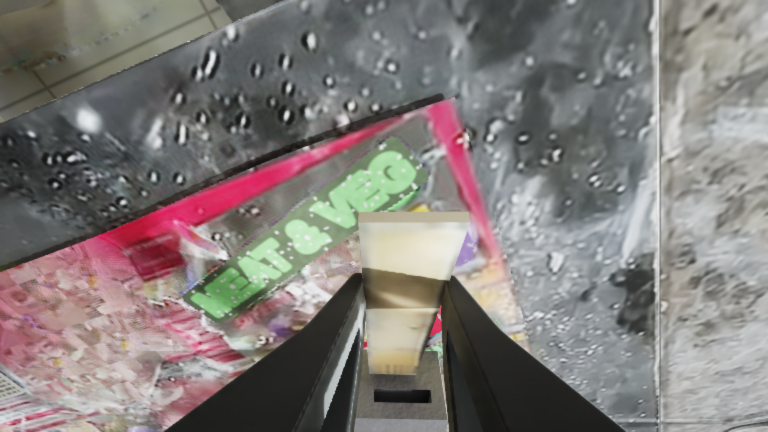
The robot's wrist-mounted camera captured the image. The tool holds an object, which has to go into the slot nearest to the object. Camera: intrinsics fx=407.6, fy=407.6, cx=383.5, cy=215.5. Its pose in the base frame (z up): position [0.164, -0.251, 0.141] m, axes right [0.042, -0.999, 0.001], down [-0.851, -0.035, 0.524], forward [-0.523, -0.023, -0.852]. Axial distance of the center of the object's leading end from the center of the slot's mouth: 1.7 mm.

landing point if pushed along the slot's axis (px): (392, 373)
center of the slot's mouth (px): (402, 395)

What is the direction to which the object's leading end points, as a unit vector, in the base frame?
[-0.91, -0.03, -0.42]

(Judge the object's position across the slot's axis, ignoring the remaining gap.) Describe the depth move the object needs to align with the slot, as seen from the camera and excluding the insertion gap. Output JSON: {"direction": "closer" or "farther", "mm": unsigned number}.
{"direction": "closer", "mm": 11.0}

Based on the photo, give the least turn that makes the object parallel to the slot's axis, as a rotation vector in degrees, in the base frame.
[0, 25, -2]
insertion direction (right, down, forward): [-0.04, 0.85, 0.52]

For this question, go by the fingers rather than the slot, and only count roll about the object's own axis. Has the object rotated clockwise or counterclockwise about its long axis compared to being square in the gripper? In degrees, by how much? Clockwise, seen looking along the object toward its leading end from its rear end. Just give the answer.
1 degree counterclockwise
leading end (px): (392, 371)

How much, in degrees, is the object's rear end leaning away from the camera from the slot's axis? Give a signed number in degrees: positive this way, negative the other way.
-25

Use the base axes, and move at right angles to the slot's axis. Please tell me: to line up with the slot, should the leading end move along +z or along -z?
+z
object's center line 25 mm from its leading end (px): (394, 356)
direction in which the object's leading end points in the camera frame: [-0.01, 0.56, 0.83]

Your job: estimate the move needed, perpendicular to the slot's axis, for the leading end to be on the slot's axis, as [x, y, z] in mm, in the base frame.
[0.0, -4.3, 11.5]
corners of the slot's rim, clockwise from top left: (374, 388), (430, 389), (431, 403), (373, 402)
